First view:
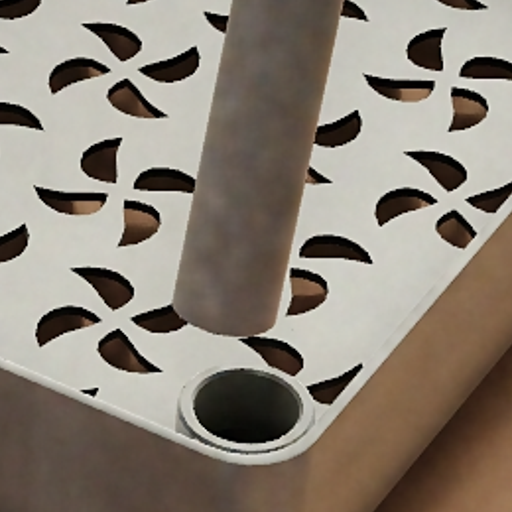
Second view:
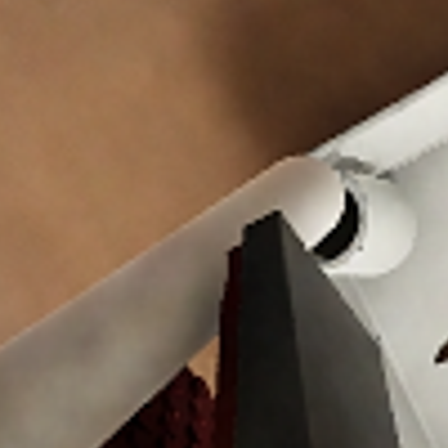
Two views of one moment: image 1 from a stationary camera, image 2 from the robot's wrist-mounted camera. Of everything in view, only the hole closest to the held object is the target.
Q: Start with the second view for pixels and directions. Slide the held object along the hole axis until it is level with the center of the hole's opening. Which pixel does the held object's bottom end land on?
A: (334, 201)
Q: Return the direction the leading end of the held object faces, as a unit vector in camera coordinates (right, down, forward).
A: [0.13, -0.06, 0.99]
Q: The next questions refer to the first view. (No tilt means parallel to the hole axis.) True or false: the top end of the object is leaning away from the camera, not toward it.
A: True
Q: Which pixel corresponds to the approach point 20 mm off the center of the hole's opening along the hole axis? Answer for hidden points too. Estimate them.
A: (258, 274)
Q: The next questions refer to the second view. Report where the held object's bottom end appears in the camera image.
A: (303, 196)
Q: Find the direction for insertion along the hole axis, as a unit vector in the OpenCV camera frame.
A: [0.27, 0.16, 0.95]
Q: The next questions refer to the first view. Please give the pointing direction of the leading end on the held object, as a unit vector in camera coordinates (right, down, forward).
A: [-0.16, 0.87, 0.47]
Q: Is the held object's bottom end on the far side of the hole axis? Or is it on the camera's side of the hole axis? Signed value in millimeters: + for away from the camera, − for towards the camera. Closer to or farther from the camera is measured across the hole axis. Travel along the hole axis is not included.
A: 0
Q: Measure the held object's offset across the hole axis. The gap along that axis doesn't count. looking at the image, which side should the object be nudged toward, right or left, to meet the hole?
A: right
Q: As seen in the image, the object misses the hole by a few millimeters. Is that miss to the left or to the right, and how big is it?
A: To the left, 4 mm
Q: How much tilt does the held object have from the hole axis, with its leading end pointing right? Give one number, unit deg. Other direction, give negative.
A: -6
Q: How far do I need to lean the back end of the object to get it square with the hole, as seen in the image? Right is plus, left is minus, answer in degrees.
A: -6°
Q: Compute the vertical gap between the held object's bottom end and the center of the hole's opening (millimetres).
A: 14
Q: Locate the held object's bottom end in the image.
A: (223, 312)
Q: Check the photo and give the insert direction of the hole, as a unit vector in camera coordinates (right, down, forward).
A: [-0.04, 0.75, 0.66]
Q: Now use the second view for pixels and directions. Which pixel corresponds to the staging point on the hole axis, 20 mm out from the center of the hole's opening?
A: (271, 213)
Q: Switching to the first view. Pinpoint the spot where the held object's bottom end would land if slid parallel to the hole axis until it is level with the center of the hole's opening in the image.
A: (215, 401)
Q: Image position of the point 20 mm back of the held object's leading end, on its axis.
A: (255, 157)
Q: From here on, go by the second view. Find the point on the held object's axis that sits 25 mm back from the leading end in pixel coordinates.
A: (262, 229)
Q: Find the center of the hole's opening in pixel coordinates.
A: (319, 219)
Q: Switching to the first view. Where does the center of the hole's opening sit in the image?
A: (246, 406)
